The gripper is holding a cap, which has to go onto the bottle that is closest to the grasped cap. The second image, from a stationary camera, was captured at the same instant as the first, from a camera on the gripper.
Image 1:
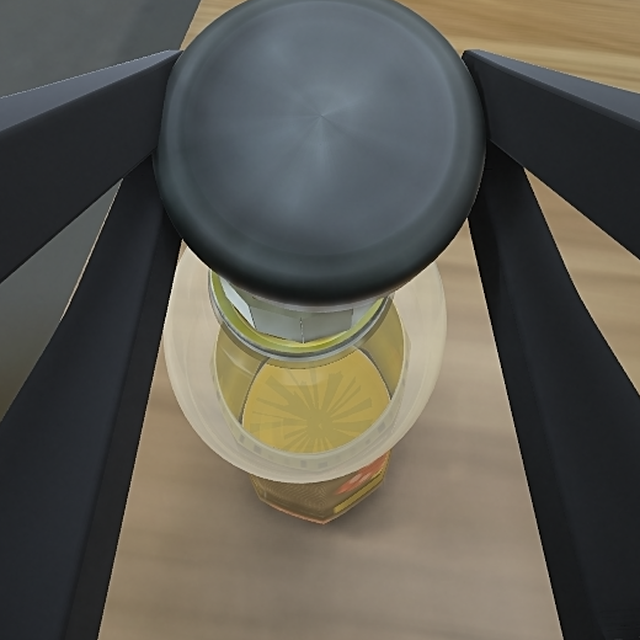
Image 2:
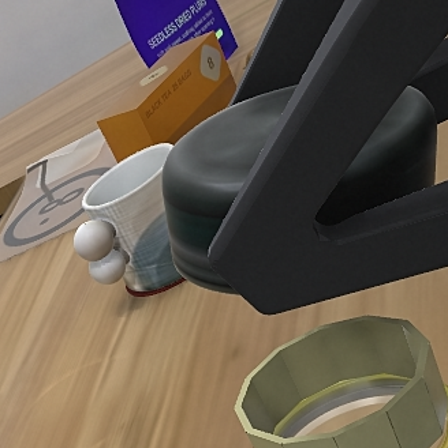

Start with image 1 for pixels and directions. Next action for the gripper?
Tilt the cap's top 16° to the far side, pivoting on its lower end. Shift the cap 3 mm left and 4 mm to the far side. Then slide it straight on.
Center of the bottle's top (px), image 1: [304, 221]
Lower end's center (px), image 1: [322, 159]
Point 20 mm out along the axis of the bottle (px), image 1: [300, 166]
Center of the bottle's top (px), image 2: [325, 377]
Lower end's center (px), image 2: [295, 231]
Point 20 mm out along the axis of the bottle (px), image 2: [289, 293]
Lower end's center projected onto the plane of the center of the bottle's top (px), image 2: [346, 358]
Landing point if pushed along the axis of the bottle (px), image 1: [323, 241]

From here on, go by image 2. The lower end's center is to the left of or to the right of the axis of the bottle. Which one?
Right
